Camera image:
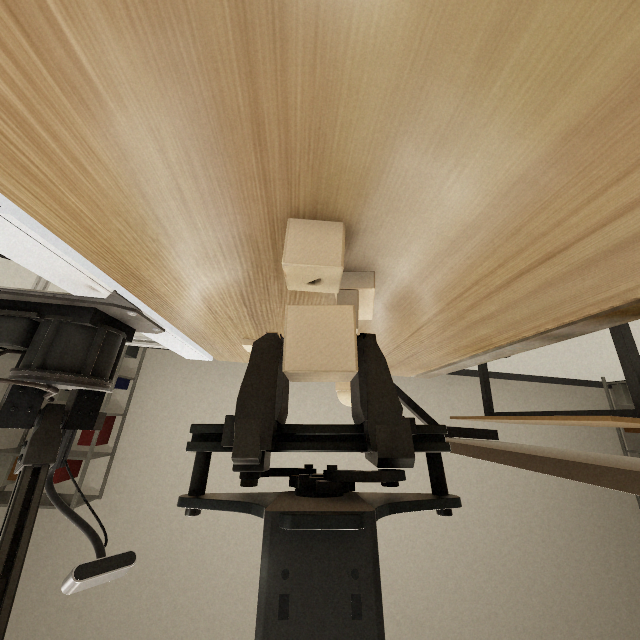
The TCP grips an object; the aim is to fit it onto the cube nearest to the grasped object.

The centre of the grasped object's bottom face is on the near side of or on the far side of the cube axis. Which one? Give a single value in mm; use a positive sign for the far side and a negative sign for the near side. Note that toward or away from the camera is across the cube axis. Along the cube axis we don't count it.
-7.8

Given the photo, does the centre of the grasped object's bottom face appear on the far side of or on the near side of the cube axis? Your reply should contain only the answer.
Near side

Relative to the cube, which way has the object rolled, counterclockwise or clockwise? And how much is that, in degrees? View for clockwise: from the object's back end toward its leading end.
Counterclockwise, 1.3 degrees

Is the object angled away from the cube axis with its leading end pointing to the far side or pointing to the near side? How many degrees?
Far side, 0.6 degrees

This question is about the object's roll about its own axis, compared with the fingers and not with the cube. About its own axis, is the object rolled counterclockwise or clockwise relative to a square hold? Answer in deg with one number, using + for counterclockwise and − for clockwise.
0.7
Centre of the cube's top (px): [312, 280]
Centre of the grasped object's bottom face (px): [320, 316]
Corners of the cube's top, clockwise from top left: [281, 264], [344, 268], [338, 294], [286, 290]
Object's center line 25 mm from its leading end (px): [320, 367]
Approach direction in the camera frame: [0.07, -0.94, 0.35]
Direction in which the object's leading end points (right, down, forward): [0.00, -0.94, 0.35]
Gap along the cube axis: 23.7 mm
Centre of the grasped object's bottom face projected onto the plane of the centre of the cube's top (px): [323, 274]
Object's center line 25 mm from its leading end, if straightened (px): [316, 367]
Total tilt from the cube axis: 4.0 degrees
